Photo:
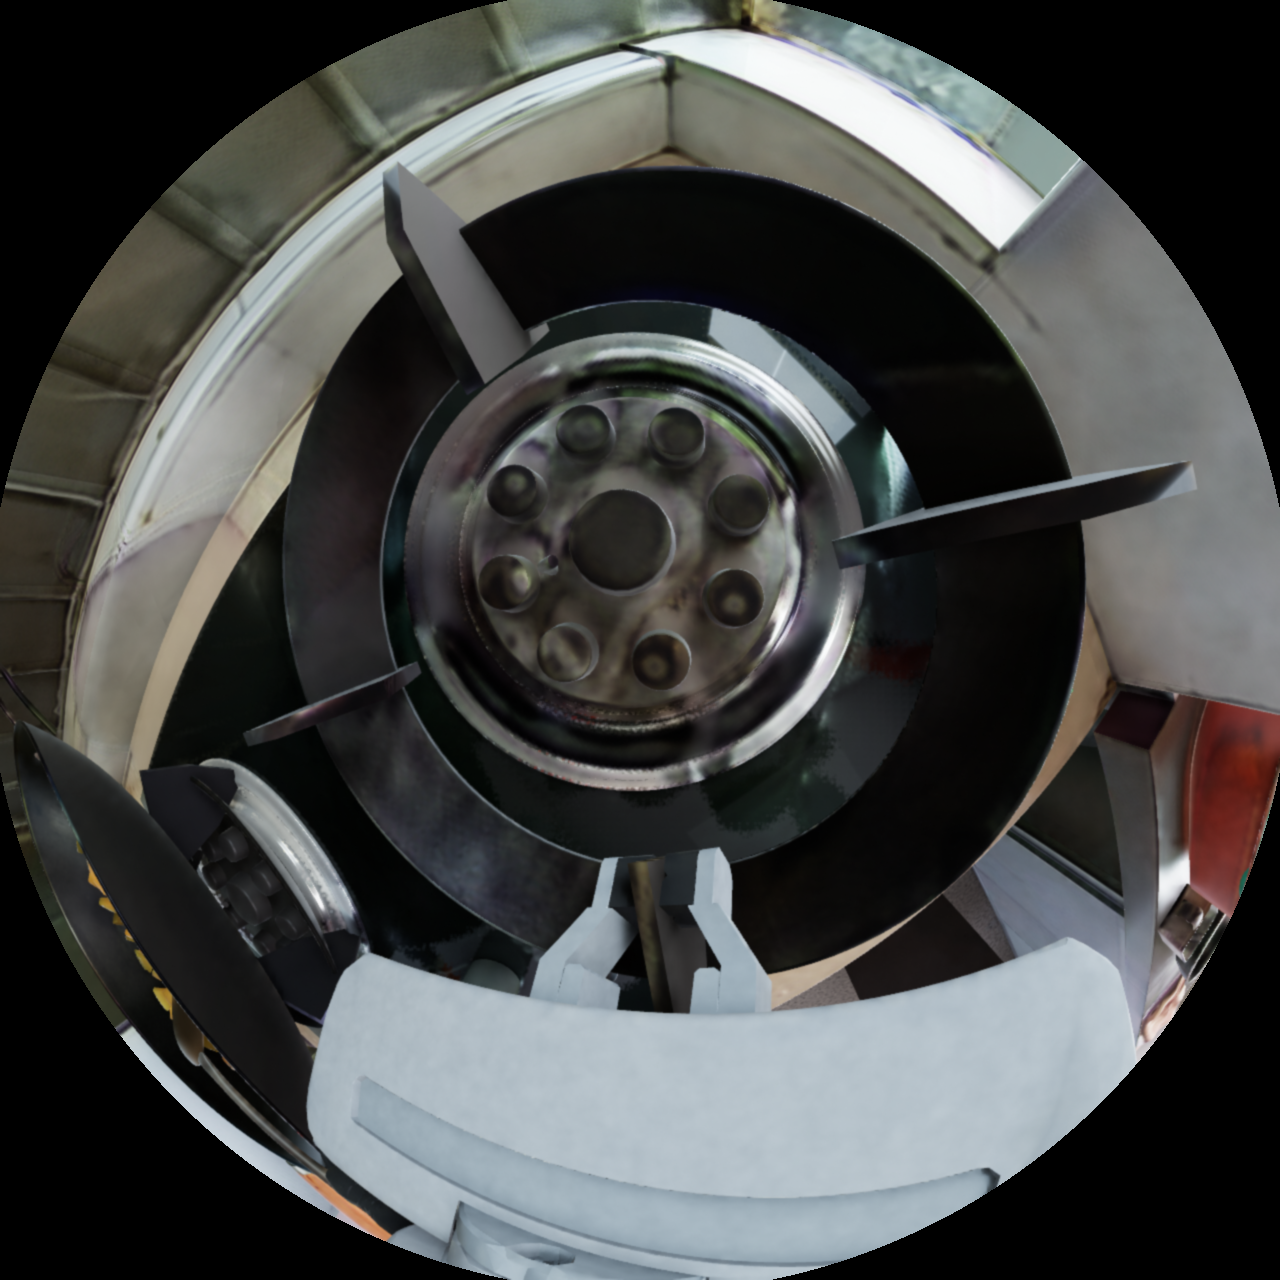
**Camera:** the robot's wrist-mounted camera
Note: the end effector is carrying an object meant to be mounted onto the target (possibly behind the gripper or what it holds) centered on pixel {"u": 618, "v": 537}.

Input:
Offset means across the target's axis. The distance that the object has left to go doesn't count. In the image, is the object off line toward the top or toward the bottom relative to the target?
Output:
Toward the bottom
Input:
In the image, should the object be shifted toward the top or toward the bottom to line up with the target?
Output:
Toward the top
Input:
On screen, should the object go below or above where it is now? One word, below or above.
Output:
above
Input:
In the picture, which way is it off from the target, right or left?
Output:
right
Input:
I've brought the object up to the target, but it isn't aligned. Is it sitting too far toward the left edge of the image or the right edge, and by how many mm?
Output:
The right edge, 7.1 mm
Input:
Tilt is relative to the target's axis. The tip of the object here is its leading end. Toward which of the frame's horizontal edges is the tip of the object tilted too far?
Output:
Toward the top edge
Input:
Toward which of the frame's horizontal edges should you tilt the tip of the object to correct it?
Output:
Toward the bottom edge
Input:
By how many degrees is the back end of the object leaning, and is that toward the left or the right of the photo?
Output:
13°, toward the left.
